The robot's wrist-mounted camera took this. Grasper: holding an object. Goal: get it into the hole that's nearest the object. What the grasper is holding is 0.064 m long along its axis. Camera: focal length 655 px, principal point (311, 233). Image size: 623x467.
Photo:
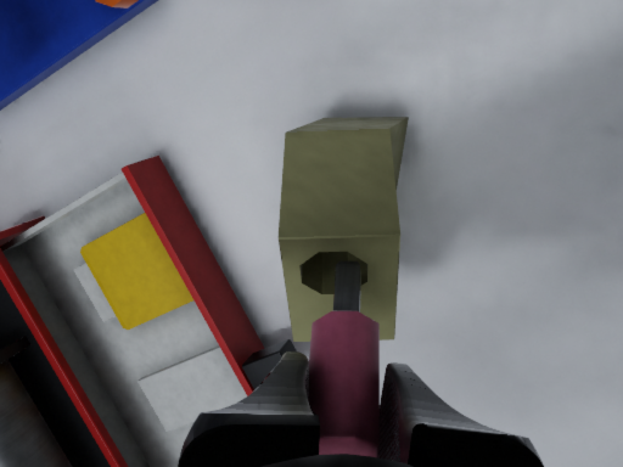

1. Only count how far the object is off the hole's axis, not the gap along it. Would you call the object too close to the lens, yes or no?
Yes
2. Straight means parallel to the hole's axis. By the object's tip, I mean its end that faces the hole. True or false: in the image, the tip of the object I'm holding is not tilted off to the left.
True
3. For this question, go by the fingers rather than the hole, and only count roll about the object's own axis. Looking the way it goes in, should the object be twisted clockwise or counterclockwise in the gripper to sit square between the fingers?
It should be twisted clockwise in the gripper.
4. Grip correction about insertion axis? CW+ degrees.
+7°
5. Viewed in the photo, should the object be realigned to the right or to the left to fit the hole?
Left
